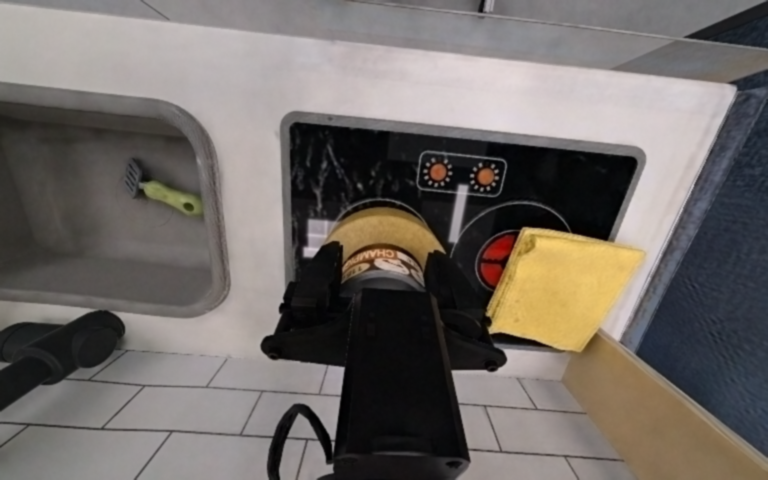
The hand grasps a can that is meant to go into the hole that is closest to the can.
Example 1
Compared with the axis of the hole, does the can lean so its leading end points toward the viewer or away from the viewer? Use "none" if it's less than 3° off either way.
Toward
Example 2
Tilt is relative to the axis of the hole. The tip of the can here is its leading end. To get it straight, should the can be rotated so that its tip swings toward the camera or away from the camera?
Away from the camera
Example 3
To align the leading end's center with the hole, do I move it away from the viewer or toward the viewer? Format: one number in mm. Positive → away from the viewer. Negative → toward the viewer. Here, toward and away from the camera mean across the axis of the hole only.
+0.9
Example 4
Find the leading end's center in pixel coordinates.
(380, 286)
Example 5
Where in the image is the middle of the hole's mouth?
(381, 284)
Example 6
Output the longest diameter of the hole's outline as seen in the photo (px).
86 px
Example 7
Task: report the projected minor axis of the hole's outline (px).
77 px
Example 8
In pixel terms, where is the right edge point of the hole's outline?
(424, 284)
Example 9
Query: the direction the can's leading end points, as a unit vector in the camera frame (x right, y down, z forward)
[-0.02, -0.44, 0.90]
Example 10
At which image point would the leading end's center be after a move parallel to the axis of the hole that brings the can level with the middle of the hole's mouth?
(380, 283)
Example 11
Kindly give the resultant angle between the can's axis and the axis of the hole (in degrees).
8°
